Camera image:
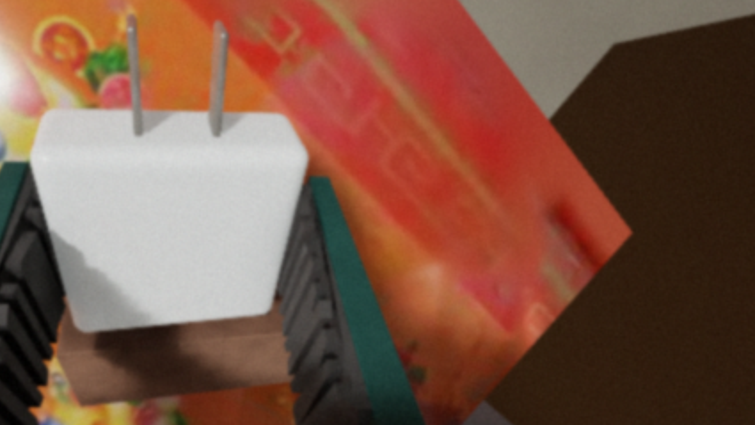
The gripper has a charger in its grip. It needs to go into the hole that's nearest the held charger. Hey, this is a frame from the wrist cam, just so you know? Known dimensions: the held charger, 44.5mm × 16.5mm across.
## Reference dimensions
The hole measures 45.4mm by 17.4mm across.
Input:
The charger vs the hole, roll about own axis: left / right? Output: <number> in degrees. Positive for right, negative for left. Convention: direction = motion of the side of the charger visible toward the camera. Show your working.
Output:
Across its leading end, its midline runs from (80, 309) to (262, 293)
Matched to the hole, that would run from (80, 306) to (263, 295)
So it's rolled about 2° right
Answer: 2
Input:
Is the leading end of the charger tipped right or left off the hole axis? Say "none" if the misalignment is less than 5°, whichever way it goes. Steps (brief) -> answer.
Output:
Leading end at (176, 300)
50 mm back along its center line: (177, 101)
If it were straight, that would be at (171, 115)
The difference has a component of 6.0 px right
At about 6.51 px/mm, that's 6.0 / 6.51 = 0.9 mm
Its back end leans asin(0.9 / 50) = 1° that way, so its leading end points left
Answer: none
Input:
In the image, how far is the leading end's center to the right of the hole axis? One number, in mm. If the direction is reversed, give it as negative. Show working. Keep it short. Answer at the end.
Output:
Leading end at (176, 300), hole at (187, 293)
Gap along the axis ≈ 8.9 mm
Pushed straight in, it lands at (176, 320)
Its miss has a component of 11.2 px left
Scale that way ≈ 3.82 px/mm
Offset = 11.2 / 3.82 = 2.9 mm
Answer: -2.9
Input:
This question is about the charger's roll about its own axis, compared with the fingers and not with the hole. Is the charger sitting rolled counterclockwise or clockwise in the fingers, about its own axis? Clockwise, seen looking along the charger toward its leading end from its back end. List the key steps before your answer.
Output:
Across its leading end, its midline runs from (80, 309) to (262, 293)
Square in the fingers, that would run from (81, 301) to (263, 299)
So it's rolled about 6° counterclockwise
Answer: counterclockwise
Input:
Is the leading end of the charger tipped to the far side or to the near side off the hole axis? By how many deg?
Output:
near side, 5°
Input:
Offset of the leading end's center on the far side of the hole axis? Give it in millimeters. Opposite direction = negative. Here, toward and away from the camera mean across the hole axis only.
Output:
-8.2
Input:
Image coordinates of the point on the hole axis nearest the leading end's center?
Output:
(187, 273)
